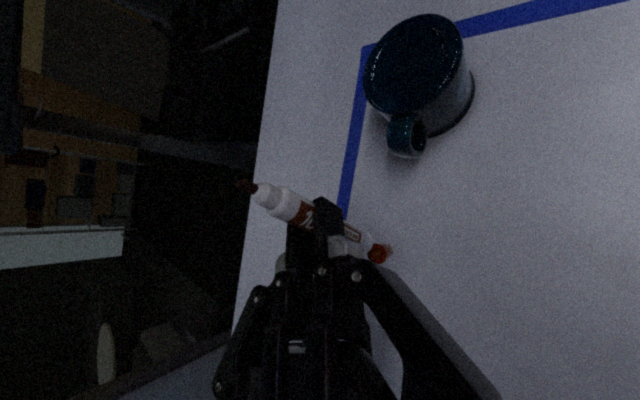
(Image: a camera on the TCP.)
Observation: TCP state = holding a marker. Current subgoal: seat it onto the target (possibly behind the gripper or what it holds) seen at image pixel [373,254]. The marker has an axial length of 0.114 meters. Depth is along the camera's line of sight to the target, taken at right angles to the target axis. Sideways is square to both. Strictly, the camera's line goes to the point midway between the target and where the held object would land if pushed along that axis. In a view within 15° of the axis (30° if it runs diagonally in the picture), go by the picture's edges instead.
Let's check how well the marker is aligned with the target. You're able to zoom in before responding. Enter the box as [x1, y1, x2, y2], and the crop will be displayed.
[320, 180, 420, 280]
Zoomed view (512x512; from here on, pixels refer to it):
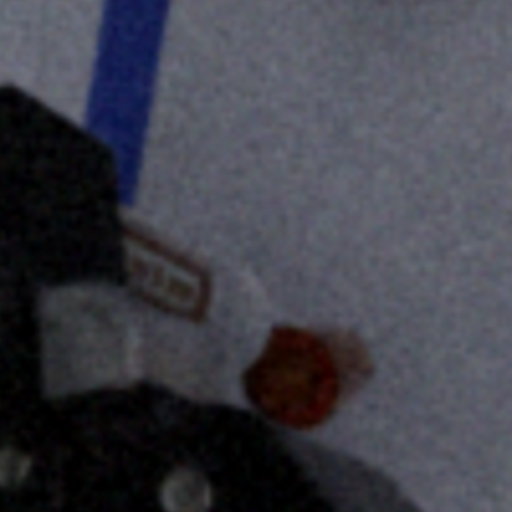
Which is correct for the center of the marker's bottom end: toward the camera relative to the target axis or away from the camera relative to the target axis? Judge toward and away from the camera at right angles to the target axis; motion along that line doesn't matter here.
Toward
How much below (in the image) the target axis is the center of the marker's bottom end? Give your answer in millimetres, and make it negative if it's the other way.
-11.5
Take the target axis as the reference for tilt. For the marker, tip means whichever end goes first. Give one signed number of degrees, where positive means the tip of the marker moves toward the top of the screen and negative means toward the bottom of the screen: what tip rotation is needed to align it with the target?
20
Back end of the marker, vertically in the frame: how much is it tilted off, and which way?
20°, up
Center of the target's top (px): [275, 382]
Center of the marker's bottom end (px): [220, 323]
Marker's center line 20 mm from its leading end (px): [149, 288]
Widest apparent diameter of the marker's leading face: 116 px
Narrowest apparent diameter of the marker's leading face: 99 px
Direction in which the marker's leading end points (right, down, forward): [0.63, 0.38, 0.68]
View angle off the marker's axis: 33 degrees
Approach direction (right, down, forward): [0.61, 0.05, 0.79]
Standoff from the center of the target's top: 28.2 mm
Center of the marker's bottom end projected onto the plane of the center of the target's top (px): [295, 307]
